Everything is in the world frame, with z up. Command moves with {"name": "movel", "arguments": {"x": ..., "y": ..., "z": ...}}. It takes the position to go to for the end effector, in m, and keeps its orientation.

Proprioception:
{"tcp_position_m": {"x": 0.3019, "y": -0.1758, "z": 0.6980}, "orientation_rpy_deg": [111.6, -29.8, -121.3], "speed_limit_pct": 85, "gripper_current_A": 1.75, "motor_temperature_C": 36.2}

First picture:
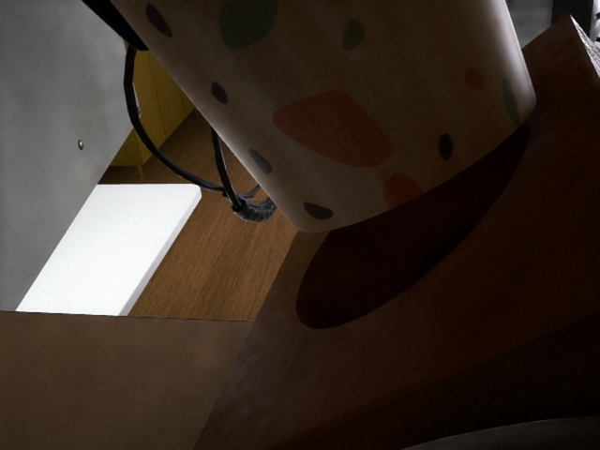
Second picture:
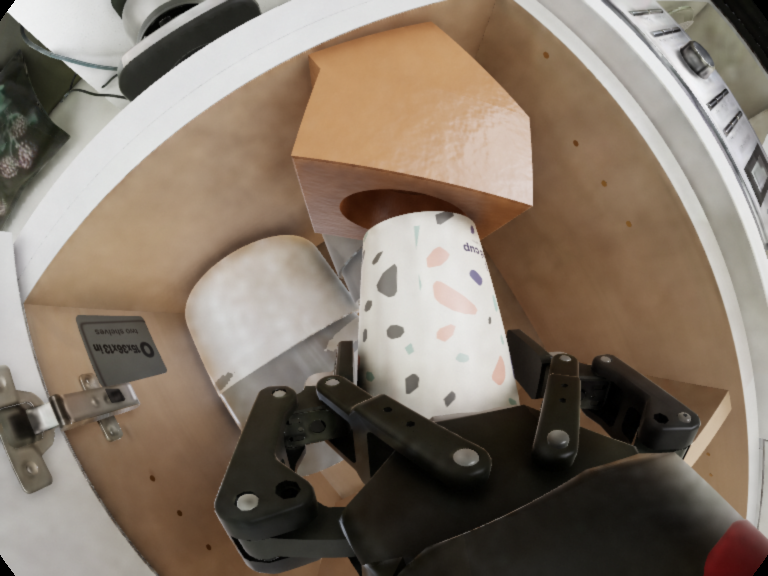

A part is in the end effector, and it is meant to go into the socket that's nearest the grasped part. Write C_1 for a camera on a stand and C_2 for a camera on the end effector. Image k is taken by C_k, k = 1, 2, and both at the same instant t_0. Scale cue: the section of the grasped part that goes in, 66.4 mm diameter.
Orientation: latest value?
[111.6, -29.8, -121.3]

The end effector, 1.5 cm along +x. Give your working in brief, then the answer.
Now at {"x": 0.3019, "y": -0.1758, "z": 0.6980}
Move by {"x": 0.0150, "y": 0.0000, "z": 0.0000}
x: 0.3019 + 0.0150 = 0.3169
y: -0.1758 + 0.0000 = -0.1758
z: 0.6980 + 0.0000 = 0.6980
Answer: {"name": "movel", "arguments": {"x": 0.3169, "y": -0.1758, "z": 0.6980}}
